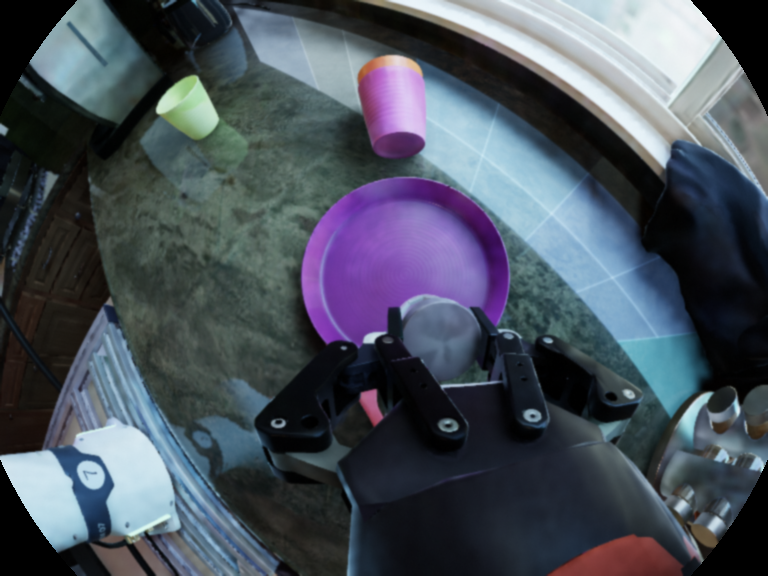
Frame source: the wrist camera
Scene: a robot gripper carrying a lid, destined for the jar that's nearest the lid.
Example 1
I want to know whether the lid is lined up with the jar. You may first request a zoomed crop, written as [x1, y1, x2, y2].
[360, 250, 520, 410]
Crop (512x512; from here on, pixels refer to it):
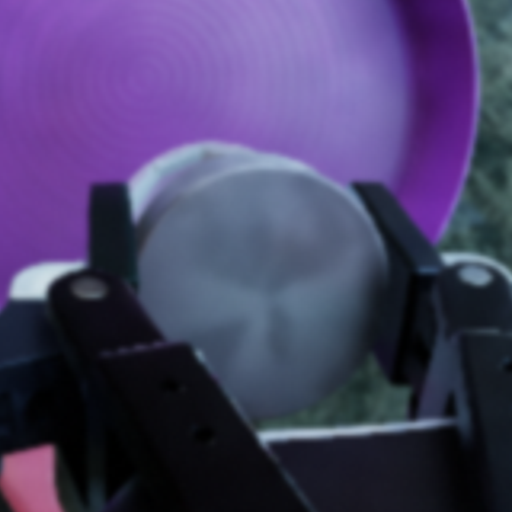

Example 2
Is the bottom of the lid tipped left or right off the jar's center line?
left

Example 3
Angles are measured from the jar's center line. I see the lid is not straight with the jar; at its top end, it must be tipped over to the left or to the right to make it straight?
It must be tipped to the left.

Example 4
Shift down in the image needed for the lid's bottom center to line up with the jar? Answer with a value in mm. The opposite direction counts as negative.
-6

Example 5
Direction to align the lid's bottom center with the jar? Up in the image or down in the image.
up

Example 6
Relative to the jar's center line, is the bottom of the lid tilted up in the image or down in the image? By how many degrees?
up, 17°

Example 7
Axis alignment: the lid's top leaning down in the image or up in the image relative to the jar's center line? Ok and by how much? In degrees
down, 17°
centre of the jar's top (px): [216, 243]
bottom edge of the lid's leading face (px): [241, 389]
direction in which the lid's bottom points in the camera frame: [0.00, -0.09, 1.00]
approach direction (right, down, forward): [0.09, 0.21, 0.97]

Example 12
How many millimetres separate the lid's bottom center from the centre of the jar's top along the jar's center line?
Unclear when looking along the axis: probably 5 to 23 mm. A look from the side would settle it.
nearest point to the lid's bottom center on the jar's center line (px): [219, 240]
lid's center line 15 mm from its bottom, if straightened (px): [255, 270]
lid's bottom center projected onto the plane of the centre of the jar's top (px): [242, 276]
